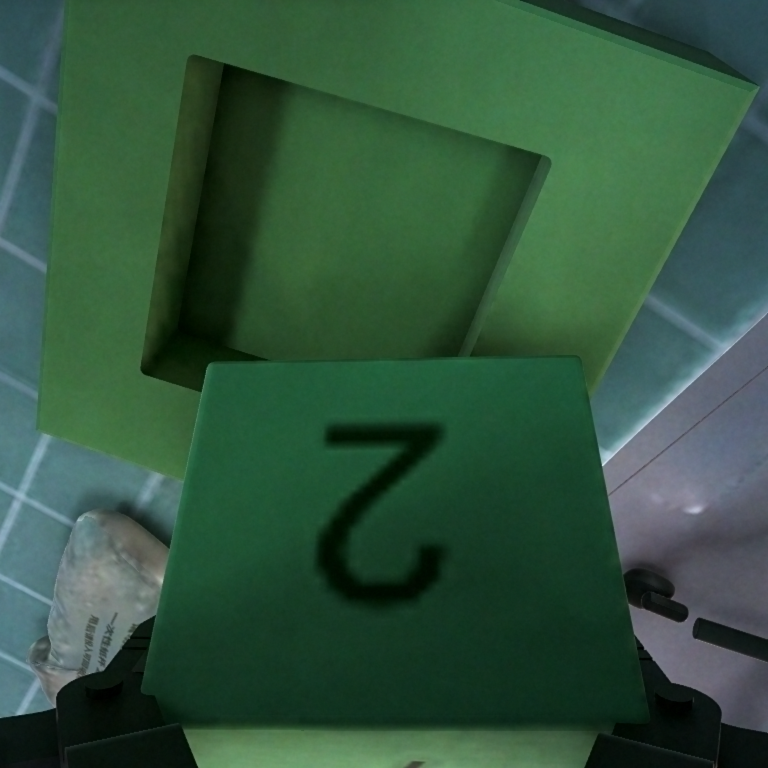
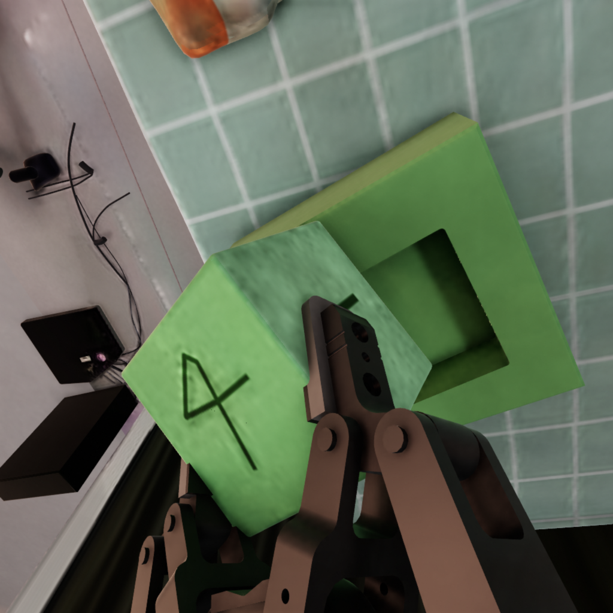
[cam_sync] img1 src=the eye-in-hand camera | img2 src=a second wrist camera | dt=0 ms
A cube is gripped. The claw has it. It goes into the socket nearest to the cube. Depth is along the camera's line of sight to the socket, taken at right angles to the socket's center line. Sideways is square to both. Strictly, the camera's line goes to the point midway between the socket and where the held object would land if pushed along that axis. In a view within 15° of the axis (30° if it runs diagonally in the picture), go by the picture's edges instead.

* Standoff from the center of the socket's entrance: 18.3 mm
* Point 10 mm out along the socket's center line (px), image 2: (405, 349)

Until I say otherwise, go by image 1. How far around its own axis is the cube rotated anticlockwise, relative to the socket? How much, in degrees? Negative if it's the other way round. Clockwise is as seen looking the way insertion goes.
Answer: 14

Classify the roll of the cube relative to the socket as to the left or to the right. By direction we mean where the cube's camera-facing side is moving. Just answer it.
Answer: Left

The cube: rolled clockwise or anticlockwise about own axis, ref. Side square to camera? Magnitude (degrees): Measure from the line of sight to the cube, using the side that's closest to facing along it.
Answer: Clockwise, 1 degree
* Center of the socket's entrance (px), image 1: (321, 279)

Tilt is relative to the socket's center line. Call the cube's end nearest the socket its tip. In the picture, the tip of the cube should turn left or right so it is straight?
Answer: right

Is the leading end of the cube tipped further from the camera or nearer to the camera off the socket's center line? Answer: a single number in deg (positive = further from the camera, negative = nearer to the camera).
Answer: -17

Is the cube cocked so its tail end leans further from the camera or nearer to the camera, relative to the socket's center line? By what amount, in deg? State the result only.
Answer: Further, 17 degrees
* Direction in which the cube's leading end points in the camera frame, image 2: [0.47, -0.31, 0.83]
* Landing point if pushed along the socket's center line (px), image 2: (324, 316)
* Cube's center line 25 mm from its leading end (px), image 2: (291, 363)
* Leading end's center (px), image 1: (389, 462)
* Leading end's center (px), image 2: (321, 338)
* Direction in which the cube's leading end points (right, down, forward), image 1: [0.02, -0.78, 0.62]
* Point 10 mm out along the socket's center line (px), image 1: (310, 297)
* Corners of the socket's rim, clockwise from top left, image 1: (191, 32), (553, 160), (422, 470), (139, 372)
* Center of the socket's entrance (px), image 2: (403, 337)
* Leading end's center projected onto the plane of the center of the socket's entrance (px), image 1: (401, 416)

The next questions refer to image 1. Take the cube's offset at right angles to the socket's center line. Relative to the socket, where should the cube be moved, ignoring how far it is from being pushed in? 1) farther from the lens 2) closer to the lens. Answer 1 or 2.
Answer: 2

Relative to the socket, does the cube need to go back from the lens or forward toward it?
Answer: Forward toward the lens, 25.5 mm.
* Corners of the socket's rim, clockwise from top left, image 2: (292, 303), (444, 227), (513, 369), (373, 419)
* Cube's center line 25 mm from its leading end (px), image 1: (387, 570)
